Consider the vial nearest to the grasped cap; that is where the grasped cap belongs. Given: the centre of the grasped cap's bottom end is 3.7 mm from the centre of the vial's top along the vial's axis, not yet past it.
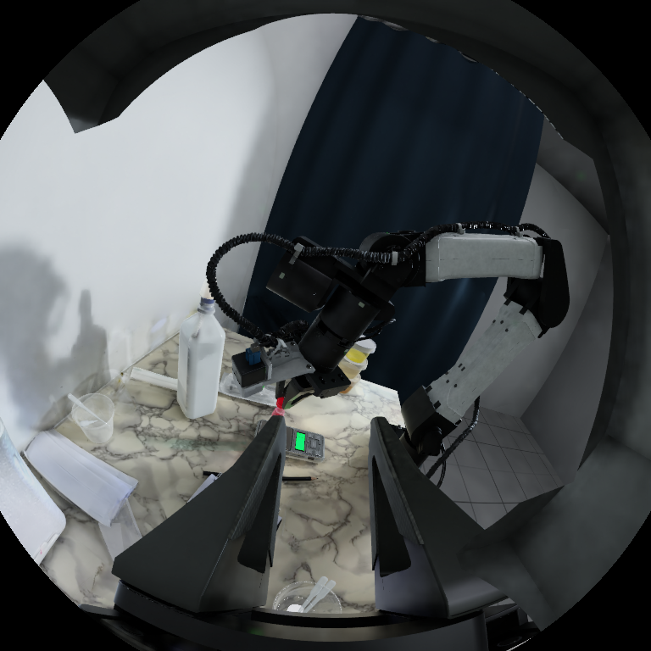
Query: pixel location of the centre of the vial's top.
(279, 410)

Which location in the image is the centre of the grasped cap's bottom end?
(280, 404)

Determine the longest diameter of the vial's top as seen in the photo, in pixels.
10

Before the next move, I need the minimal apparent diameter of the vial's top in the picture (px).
7

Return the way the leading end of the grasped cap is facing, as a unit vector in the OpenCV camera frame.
[-0.46, 0.75, 0.48]

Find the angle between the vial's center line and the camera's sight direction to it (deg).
48

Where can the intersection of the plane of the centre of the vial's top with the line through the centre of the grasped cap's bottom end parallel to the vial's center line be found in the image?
(280, 406)

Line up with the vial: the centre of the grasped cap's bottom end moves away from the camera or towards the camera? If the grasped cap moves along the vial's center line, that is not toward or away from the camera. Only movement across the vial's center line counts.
Towards

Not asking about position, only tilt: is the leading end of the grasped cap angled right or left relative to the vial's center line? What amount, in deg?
Unclear from this view: somewhere between 26° left and 4° right. I'd look again from closer, or from another side.

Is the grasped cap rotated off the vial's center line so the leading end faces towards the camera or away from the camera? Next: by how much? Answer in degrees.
Can't tell exactly from this view: probably between 4° towards and 27° away. I'd look again from closer, or from another side.
